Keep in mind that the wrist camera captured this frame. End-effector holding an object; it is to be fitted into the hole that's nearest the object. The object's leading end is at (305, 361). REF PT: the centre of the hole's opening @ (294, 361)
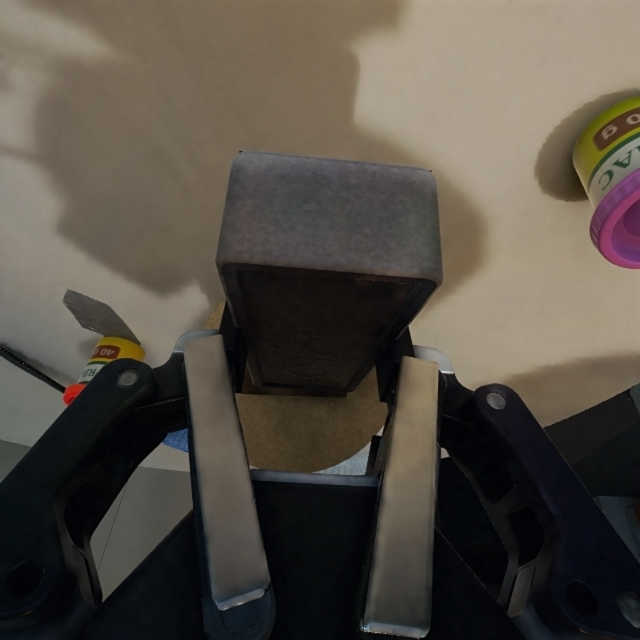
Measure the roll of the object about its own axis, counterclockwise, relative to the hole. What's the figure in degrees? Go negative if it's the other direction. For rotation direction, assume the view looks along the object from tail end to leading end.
0
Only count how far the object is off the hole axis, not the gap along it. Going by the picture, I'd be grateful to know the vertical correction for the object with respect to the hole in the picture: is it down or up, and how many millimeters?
Up, 1.2 mm
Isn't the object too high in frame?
No
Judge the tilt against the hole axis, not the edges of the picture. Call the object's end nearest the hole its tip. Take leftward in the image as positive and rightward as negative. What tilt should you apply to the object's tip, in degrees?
-10°
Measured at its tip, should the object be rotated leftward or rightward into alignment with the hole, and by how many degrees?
Rightward, 10°
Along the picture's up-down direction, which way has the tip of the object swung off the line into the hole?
Downward
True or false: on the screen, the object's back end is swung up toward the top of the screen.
True
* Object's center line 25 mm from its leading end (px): (308, 346)
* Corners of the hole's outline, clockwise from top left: (245, 328), (348, 329), (347, 397), (238, 394)
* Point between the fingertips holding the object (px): (315, 293)
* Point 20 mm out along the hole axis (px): (287, 353)
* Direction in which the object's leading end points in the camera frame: [-0.09, 0.36, 0.93]
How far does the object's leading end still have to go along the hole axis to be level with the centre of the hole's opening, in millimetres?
Hard to tell when looking along the axis: roughly 0 to 18 mm. A look from the side would settle it.
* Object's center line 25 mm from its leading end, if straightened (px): (298, 350)
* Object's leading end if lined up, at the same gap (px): (292, 359)
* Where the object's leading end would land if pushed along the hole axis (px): (307, 363)
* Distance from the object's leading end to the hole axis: 6.7 mm
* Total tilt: 11°
